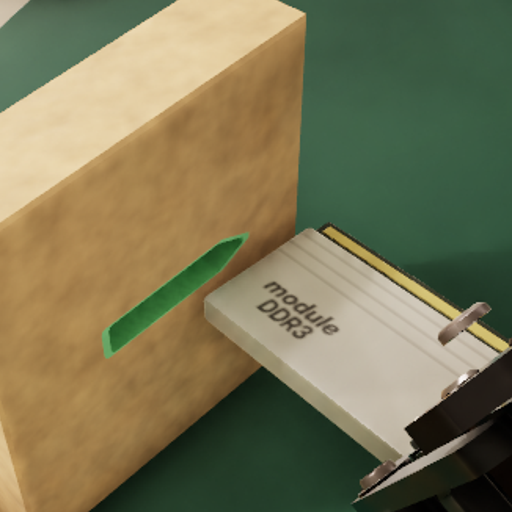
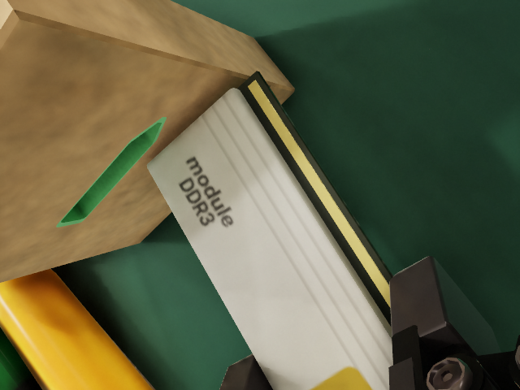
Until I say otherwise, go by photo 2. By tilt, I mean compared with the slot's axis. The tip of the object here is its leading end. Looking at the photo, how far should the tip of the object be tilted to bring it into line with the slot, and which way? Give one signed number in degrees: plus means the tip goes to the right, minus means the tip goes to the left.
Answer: -4.9°

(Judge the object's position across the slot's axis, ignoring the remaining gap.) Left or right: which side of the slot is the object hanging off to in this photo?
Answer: right

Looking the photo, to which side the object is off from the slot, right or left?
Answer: Right

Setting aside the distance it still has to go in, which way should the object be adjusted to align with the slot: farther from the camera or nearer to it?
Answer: Farther

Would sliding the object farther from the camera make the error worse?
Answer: No

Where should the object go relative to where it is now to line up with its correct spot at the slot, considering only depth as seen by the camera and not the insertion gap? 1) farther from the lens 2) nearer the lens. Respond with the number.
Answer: 1
